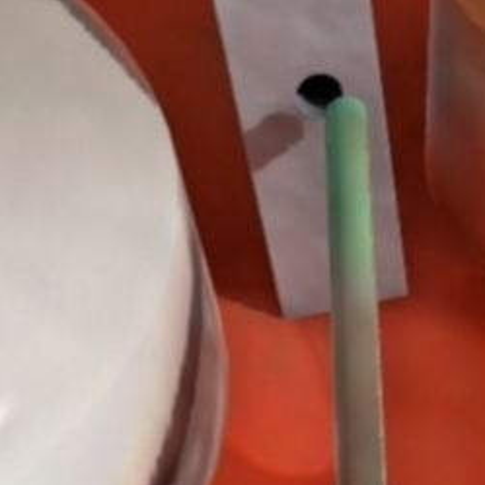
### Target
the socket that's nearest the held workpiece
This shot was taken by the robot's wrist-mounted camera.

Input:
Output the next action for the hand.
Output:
Tilt the held workpiece's rear end 7.9° right and 10.5° toward the camera, pivoting on its leading end. Shift the held workpiece 3.4 mm left. Then push it straight in.
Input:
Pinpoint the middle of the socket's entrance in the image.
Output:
(319, 96)
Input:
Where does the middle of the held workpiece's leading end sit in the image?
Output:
(345, 112)
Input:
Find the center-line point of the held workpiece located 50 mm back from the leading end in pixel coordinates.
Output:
(357, 385)
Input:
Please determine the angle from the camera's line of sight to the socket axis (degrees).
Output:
33.9°
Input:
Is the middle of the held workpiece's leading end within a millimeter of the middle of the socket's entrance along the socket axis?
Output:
no
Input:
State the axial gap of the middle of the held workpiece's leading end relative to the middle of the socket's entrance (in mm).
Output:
6.6 mm
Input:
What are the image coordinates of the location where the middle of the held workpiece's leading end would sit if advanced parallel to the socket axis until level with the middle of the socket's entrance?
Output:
(340, 88)
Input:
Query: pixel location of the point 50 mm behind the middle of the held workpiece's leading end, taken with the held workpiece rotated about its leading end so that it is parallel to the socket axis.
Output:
(396, 332)
